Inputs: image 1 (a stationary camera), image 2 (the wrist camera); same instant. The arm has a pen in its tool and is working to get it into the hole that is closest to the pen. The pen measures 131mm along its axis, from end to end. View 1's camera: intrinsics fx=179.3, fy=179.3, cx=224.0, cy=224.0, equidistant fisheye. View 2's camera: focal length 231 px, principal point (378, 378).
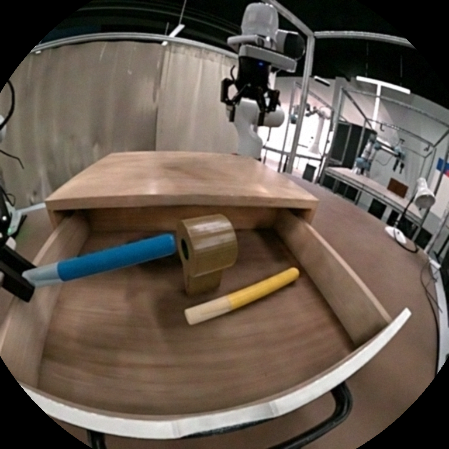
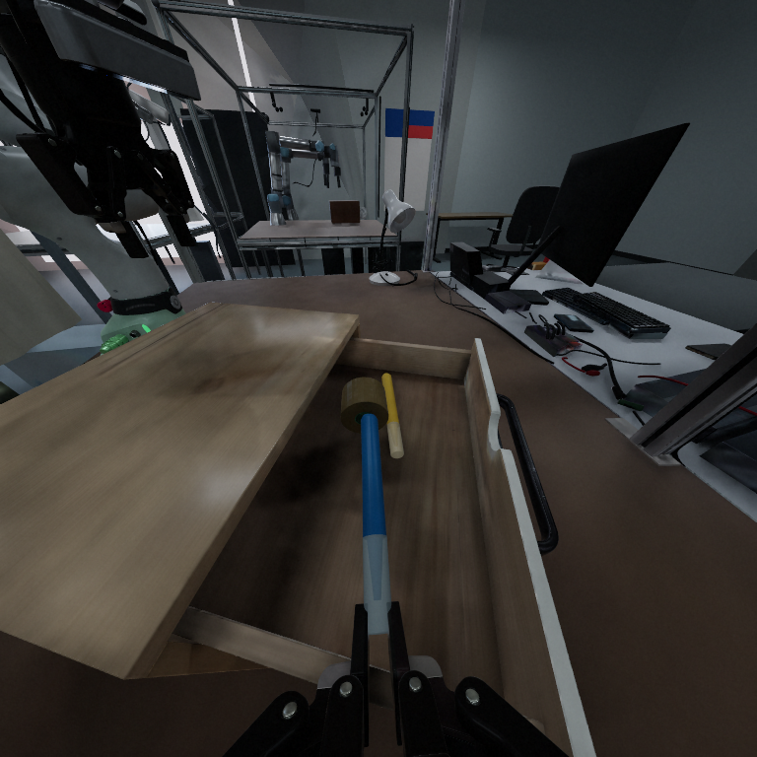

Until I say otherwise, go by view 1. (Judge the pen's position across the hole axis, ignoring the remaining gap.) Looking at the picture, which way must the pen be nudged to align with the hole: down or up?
Down
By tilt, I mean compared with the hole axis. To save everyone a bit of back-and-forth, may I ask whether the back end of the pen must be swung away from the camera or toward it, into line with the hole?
Toward
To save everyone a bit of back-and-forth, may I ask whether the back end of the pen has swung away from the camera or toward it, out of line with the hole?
Away
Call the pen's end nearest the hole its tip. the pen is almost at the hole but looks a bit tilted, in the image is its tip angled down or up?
its tip is angled up.
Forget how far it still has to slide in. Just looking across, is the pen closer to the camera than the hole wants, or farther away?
closer
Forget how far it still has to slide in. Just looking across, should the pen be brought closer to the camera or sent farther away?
farther away
